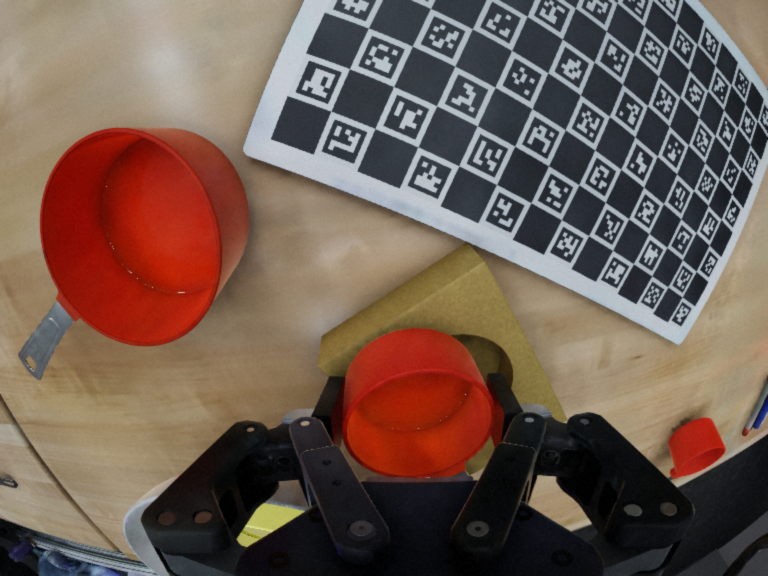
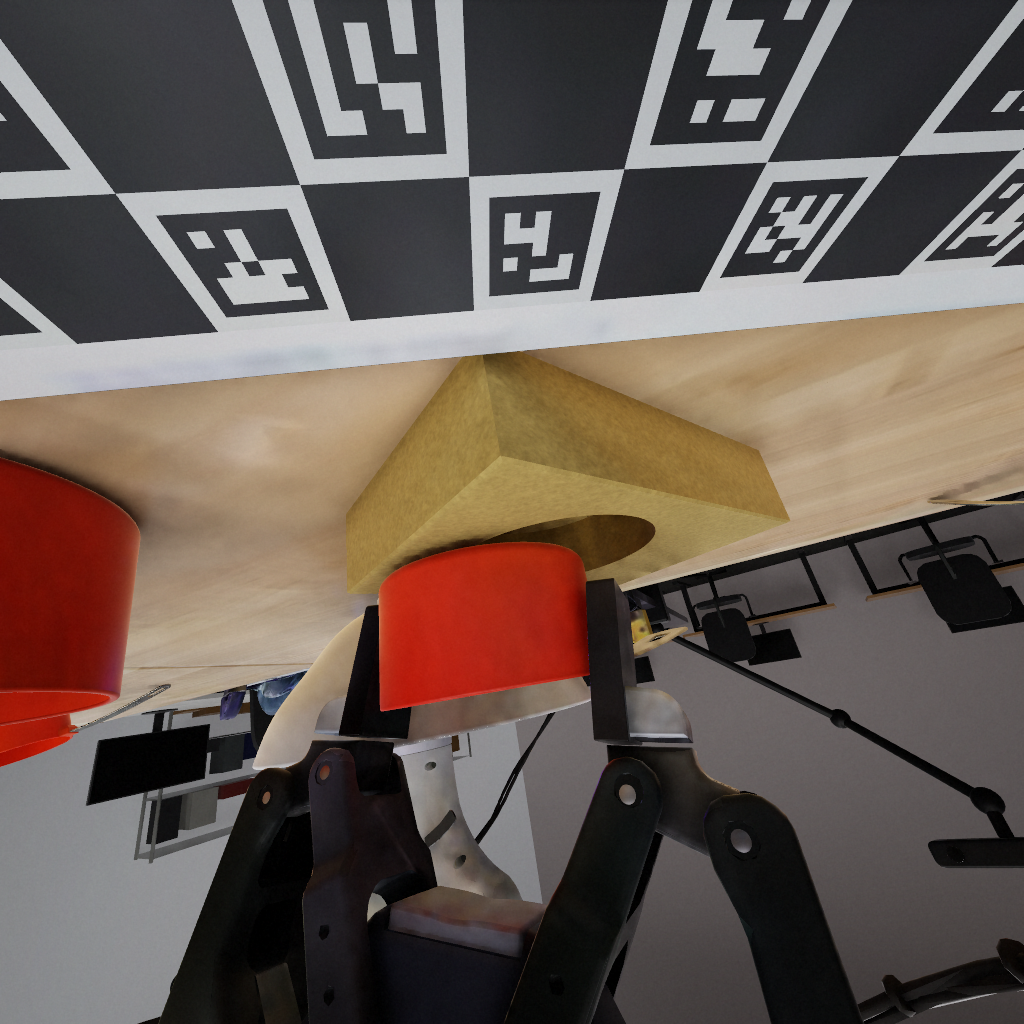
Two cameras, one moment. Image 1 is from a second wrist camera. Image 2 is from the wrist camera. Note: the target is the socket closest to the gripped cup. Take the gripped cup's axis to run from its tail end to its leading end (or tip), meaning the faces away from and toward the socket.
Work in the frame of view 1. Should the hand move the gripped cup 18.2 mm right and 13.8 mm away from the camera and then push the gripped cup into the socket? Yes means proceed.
Yes. It's already straight, so go ahead.
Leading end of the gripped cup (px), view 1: (410, 382)
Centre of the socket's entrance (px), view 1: (452, 390)
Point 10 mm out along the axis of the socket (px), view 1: (457, 402)
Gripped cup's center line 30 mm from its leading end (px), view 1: (419, 426)
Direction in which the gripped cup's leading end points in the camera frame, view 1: [-0.07, -0.40, 0.91]
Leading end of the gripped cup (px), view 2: (482, 573)
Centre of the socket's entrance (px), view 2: (553, 556)
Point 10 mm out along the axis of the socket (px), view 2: (560, 587)
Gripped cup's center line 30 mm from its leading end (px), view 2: (496, 676)
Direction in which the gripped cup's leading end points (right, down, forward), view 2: [-0.16, -0.91, 0.38]
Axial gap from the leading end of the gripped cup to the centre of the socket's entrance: 2.0 mm
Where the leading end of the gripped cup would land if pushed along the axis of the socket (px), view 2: (481, 567)
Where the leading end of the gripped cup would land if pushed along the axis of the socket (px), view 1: (410, 379)

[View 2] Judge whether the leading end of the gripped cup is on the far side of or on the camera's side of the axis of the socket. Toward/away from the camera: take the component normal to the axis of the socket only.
Camera's side

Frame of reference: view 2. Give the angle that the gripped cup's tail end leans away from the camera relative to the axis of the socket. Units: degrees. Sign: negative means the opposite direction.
0

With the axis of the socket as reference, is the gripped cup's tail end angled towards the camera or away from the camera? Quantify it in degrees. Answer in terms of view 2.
0°

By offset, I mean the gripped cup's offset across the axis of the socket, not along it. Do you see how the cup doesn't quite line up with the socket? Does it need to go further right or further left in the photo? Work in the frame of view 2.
It needs to go further right.

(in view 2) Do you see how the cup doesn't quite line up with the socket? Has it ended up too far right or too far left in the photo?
It's ended up too far left.
